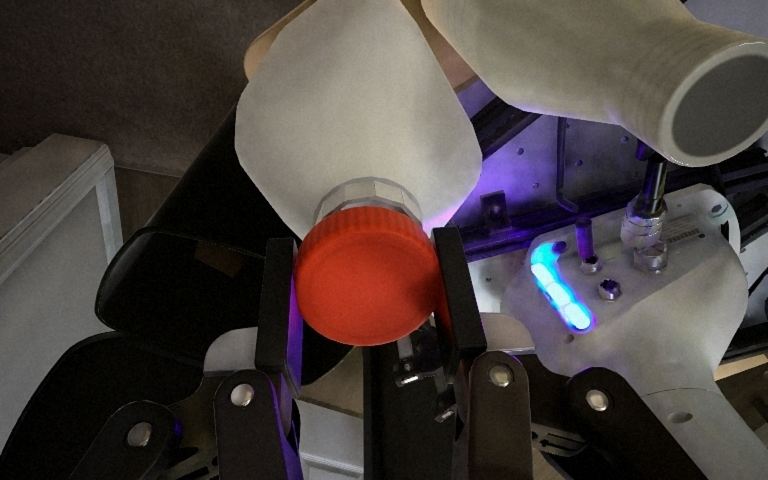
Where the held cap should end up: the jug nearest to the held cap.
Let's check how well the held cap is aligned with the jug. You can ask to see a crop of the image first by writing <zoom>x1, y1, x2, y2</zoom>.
<zoom>270, 170, 480, 380</zoom>
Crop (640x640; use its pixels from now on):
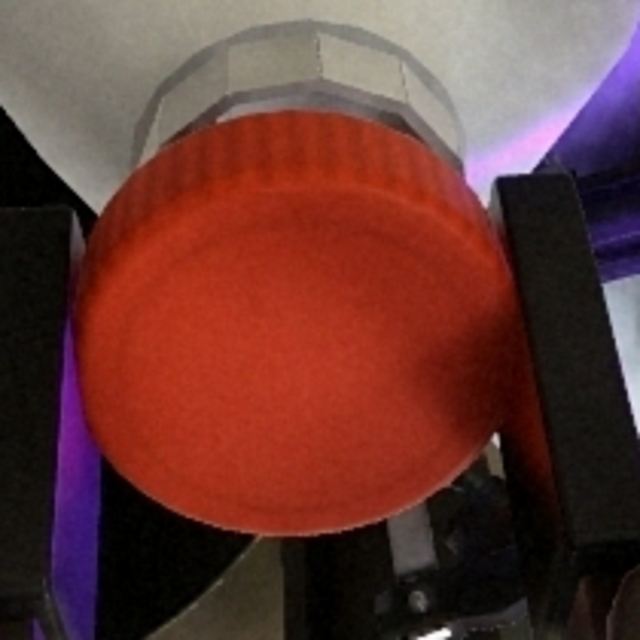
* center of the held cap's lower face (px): (293, 291)
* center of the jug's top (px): (305, 226)
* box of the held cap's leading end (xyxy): [81, 103, 500, 451]
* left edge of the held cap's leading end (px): (82, 307)
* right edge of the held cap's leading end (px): (501, 276)
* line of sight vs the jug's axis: 37°
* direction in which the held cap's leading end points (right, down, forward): [-0.08, -0.51, 0.86]
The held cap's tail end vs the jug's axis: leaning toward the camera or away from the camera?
toward
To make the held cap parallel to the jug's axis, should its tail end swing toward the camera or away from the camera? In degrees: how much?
away, 5°
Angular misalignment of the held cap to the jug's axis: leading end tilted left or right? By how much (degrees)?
left, 1°
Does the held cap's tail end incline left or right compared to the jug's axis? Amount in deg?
right, 1°
